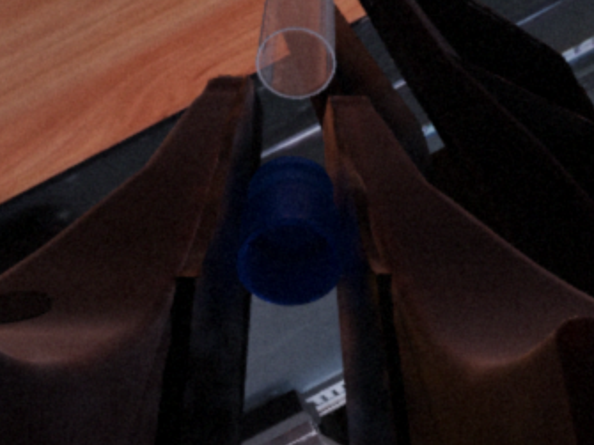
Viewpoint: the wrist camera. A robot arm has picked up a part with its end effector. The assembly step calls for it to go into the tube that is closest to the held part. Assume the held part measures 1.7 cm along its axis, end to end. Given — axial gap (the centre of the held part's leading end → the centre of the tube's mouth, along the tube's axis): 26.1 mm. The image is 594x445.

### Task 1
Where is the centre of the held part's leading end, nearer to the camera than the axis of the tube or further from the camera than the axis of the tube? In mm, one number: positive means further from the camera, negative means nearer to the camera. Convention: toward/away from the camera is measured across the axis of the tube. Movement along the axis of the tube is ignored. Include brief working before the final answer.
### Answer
Leading end at [291, 185], tube at [295, 63]
Gap along the axis ≈ 26.1 mm
Pushed straight in, it lands at [296, 92]
Its miss has a component of 28.1 px further from the camera
Scale that way ≈ 5.81 px/mm
Offset = 28.1 / 5.81 = 4.8 mm
=> 4.8
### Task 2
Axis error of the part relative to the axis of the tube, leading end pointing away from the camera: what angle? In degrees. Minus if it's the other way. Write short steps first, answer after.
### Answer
If it were straight, the part would be seen about 33° from end-on
It's seen about 33° from end-on
Its back end leans 33 - 33 = 0°
=> 0
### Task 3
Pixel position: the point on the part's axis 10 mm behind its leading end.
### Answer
[290, 230]
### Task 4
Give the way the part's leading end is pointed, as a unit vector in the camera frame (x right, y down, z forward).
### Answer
[-0.03, -0.48, 0.88]
